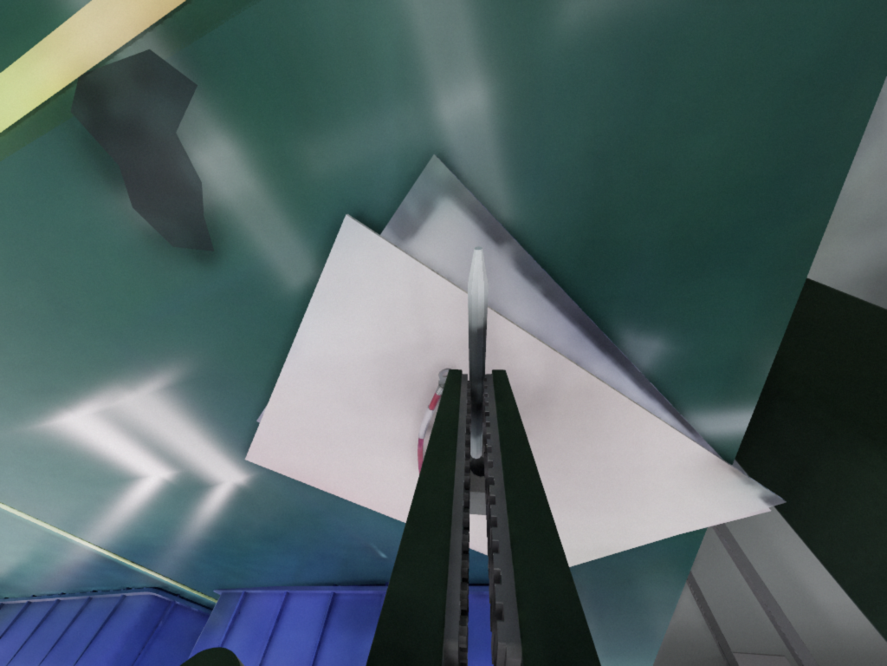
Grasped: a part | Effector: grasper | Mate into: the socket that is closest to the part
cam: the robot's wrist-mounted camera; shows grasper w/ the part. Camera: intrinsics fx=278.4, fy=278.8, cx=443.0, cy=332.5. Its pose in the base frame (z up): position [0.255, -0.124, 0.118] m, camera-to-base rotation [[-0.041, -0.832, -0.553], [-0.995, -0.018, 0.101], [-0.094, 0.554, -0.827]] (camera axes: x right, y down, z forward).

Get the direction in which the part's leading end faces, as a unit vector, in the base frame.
[-0.99, -0.02, -0.13]
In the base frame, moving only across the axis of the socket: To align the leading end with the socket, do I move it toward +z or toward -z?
-z
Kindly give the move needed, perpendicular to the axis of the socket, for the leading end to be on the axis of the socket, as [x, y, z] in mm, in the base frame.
[0.0, -2.8, -6.5]
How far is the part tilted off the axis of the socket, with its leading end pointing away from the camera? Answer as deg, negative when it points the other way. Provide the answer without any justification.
7
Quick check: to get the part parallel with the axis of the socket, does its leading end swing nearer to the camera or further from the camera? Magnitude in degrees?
7 degrees nearer
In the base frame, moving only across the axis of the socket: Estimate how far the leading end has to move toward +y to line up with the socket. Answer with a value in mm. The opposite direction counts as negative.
-2.8
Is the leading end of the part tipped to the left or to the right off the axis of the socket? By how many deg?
1 degree right
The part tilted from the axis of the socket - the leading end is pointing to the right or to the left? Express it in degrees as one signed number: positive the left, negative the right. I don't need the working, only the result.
-1
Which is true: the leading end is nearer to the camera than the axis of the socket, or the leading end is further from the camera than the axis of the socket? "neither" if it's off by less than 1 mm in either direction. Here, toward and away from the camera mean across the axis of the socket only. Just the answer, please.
Nearer
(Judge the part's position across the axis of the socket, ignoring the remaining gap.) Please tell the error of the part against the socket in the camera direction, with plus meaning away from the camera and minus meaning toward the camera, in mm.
-6.6 mm
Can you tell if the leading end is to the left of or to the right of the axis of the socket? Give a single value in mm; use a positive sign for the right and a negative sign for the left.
-2.5
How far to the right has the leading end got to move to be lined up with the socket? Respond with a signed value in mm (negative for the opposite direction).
2.5
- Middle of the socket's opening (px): (480, 466)
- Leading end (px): (476, 454)
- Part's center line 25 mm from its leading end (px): (476, 425)
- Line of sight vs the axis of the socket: 31 degrees
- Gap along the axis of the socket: 20.6 mm
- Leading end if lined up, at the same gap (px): (481, 442)
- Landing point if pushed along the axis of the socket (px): (475, 477)
